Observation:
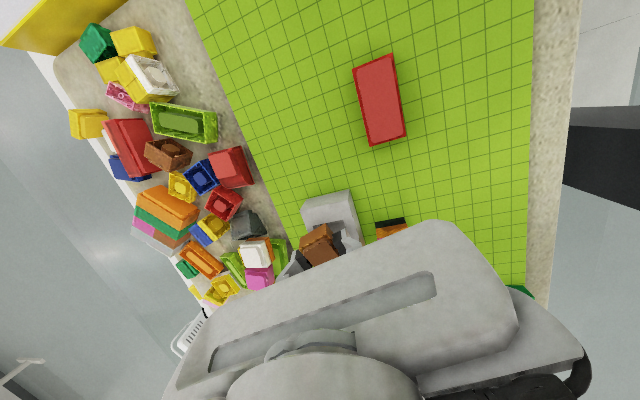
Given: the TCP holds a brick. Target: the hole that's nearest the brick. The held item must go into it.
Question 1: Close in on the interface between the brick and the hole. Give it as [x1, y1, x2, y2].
[280, 190, 390, 300]
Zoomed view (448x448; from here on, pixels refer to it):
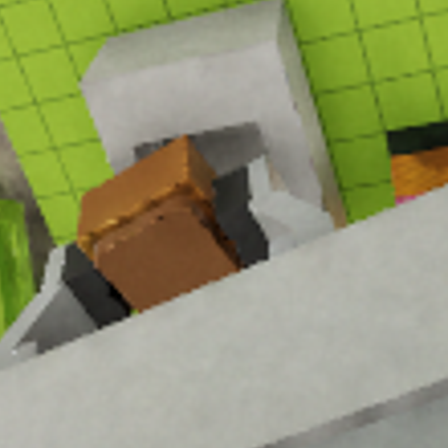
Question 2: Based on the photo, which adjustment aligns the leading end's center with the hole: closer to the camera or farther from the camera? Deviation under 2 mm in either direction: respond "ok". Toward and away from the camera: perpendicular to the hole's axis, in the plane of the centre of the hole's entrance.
closer
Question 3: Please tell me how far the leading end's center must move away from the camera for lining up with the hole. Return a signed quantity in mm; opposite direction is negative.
-4.4
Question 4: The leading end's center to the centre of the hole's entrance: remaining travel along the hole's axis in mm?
7.2 mm
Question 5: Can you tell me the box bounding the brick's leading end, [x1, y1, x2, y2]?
[81, 133, 253, 276]
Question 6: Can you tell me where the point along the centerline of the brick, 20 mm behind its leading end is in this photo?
[169, 259]
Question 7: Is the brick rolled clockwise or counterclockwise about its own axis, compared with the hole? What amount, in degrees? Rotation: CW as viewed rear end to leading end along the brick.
counterclockwise, 16°
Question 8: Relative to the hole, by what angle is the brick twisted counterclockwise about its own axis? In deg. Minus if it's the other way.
16
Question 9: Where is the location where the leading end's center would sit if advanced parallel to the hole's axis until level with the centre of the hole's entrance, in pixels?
[172, 192]
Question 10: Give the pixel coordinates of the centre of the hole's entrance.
[212, 188]
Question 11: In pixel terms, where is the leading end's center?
[168, 208]
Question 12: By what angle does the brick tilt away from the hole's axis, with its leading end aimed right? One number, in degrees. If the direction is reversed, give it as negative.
-11
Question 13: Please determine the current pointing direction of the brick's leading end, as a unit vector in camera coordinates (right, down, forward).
[-0.01, -0.41, 0.91]
